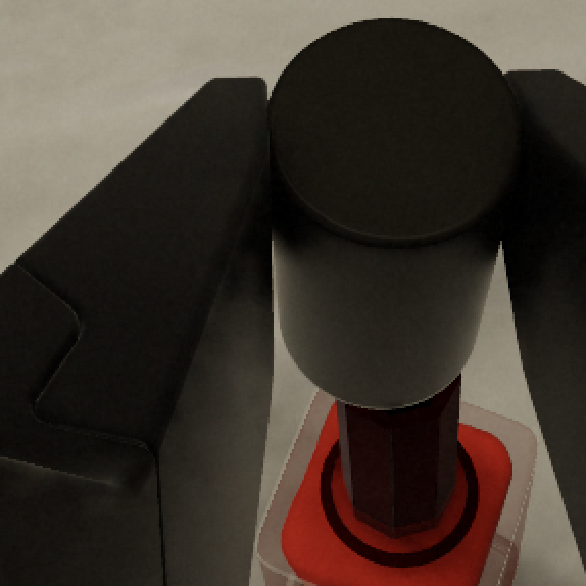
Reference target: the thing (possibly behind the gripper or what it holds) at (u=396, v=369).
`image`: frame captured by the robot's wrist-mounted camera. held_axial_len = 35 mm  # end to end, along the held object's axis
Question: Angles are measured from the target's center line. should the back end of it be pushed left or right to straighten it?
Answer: left

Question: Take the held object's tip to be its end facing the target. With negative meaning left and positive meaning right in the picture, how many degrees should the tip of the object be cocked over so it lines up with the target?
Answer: 2°

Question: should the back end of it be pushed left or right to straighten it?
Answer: left

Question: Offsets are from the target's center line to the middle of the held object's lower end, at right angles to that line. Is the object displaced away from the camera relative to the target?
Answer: No

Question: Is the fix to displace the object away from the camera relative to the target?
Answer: Yes

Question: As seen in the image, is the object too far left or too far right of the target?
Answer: Too far left

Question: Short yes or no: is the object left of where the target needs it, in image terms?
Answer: Yes

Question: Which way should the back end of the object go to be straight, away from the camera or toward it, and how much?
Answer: Away from the camera, 7 degrees.

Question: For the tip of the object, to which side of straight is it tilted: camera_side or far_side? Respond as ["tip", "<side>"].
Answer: ["tip", "far_side"]
